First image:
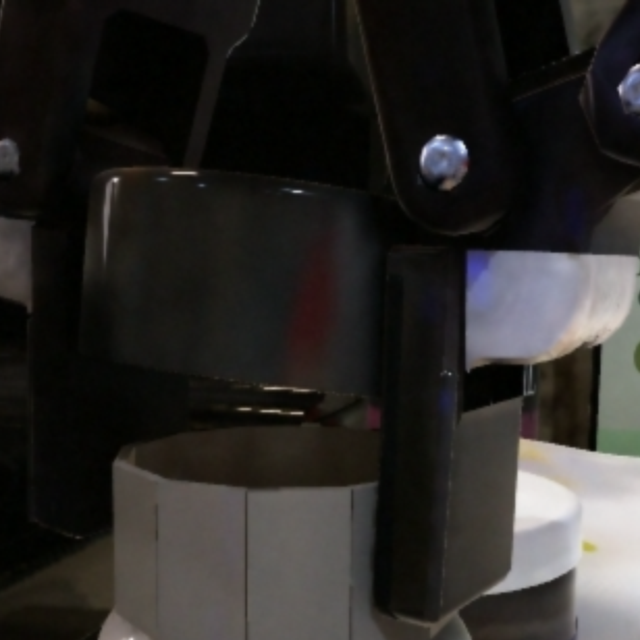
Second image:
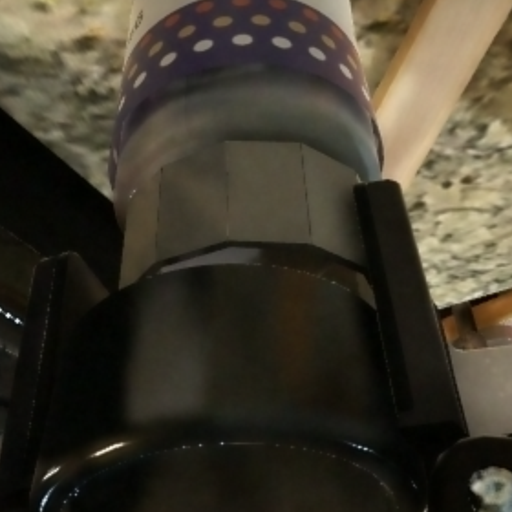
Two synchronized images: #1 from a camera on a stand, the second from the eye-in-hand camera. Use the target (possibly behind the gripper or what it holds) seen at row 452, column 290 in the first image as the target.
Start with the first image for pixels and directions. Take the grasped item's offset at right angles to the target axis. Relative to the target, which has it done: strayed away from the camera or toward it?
away
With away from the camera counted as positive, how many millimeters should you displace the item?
-3 mm
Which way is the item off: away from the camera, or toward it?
away
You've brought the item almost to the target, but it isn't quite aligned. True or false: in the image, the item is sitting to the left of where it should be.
True
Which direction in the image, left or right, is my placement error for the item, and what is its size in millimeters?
Left, 2 mm
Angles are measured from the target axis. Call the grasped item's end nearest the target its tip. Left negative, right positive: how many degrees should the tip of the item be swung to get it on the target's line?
5°
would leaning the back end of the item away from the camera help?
no
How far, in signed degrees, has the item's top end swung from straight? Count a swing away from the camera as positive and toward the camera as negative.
+5°
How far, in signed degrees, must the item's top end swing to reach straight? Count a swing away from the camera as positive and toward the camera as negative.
-5°
